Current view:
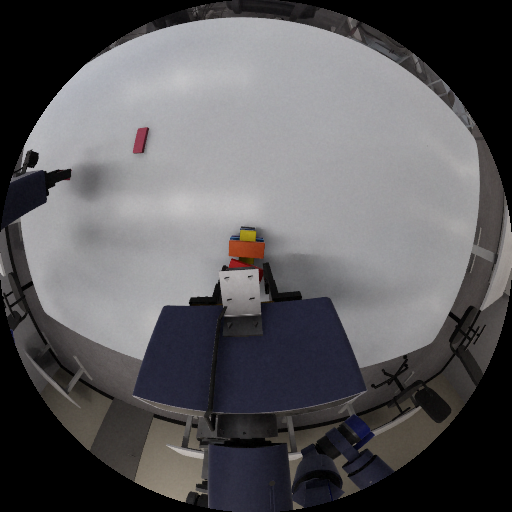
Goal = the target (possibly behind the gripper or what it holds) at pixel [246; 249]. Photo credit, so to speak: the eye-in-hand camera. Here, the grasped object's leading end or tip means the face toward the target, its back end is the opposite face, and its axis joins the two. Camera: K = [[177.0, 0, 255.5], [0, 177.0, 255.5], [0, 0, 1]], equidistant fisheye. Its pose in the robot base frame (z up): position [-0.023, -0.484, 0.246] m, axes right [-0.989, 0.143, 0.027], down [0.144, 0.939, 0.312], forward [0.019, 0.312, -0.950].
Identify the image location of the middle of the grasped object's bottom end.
x=245, y=270
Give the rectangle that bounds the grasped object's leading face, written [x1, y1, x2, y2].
[226, 257, 264, 282]
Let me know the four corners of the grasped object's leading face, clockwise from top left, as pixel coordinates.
x=231, y=257, x=264, y=269, x=259, y=282, x=226, y=272
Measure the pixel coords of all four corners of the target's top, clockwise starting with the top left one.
x=228, y=240, x=265, y=243, x=263, y=259, x=228, y=256
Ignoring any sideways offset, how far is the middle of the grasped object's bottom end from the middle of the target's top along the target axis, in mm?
Unclear from this far: probably 0 to 13 mm. A closer look would help.
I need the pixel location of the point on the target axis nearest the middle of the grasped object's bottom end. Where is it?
x=246, y=250
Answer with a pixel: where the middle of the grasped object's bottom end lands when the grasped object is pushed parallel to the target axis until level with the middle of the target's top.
x=245, y=270
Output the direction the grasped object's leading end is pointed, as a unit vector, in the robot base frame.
[0.00, 0.05, -1.00]
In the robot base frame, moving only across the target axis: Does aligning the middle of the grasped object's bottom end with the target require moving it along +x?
No
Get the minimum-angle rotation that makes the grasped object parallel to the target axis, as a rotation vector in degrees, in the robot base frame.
[-3, 0, 0]
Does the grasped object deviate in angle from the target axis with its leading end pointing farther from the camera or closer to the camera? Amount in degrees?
Farther, 3°
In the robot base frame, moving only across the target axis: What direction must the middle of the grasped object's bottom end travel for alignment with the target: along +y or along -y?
-y
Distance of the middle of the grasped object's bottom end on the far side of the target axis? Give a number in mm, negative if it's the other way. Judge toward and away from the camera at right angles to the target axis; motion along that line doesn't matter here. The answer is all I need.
26.0
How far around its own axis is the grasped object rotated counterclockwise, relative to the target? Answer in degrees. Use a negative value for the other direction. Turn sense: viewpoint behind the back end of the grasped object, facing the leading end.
-15
